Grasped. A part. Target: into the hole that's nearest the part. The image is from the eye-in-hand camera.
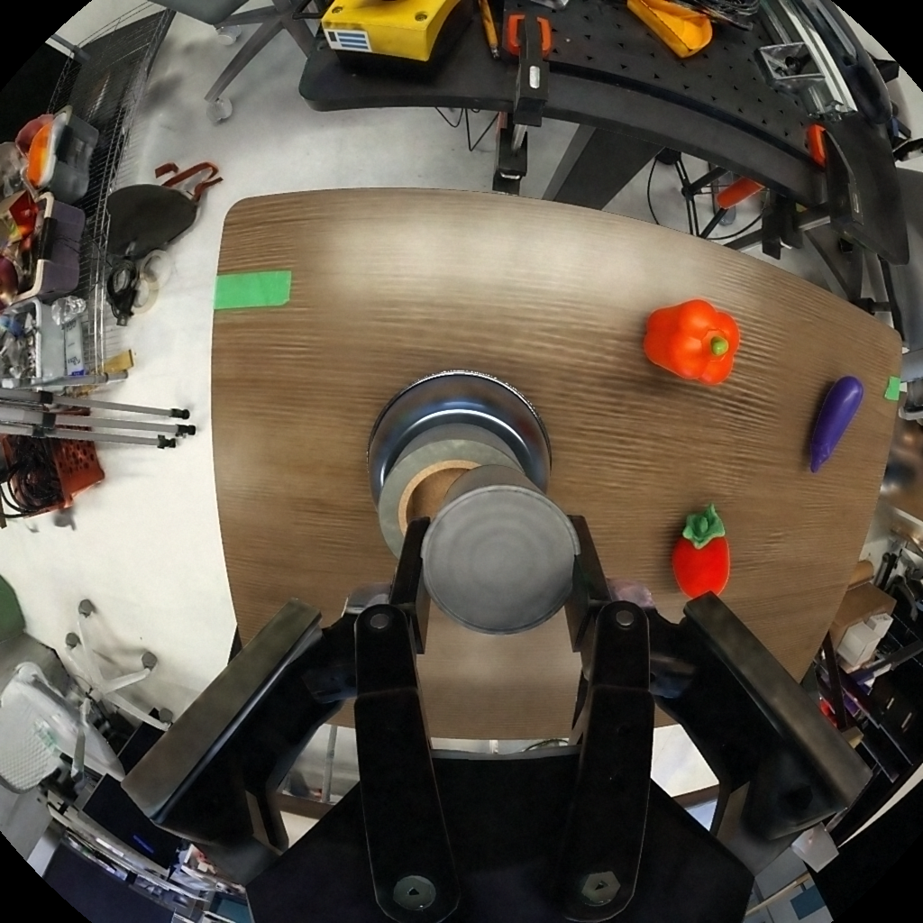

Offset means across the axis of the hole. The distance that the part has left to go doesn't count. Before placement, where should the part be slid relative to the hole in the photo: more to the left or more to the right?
It should be slid more to the left.
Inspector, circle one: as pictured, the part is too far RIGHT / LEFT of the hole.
Right
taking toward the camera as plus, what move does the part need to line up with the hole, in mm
-1.8 mm
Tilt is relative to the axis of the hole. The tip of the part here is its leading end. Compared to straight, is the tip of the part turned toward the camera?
No
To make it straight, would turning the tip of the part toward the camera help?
Yes
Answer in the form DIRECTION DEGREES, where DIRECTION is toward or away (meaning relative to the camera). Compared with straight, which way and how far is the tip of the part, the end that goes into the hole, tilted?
away 10
